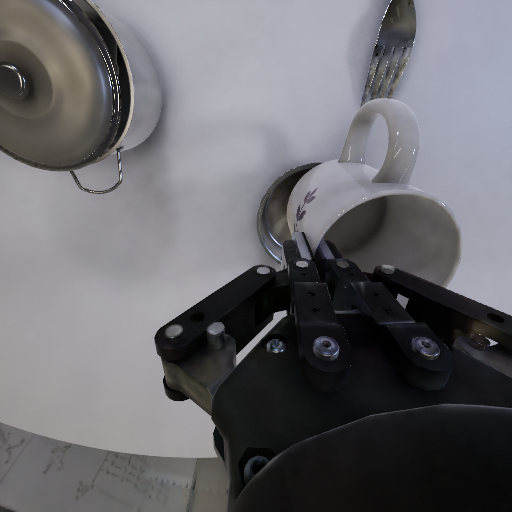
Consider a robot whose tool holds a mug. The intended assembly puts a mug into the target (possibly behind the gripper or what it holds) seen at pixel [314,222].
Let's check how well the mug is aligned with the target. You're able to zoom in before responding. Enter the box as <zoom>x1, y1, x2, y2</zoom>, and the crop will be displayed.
<zoom>160, 30, 450, 320</zoom>
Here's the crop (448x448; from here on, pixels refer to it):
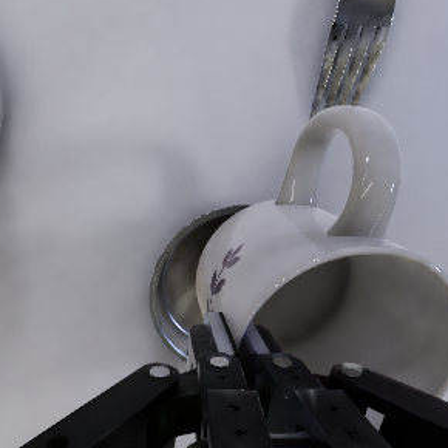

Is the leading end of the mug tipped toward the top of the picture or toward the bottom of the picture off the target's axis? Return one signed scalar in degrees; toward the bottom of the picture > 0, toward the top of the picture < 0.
1

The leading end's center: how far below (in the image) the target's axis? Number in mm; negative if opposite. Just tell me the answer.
-10.8
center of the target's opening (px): [238, 297]
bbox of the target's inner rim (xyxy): [154, 210, 323, 370]
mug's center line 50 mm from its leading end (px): [301, 313]
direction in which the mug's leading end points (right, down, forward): [-0.01, -0.45, 0.89]
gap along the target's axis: 0.5 mm
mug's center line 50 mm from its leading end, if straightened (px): [301, 314]
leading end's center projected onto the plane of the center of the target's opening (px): [271, 278]
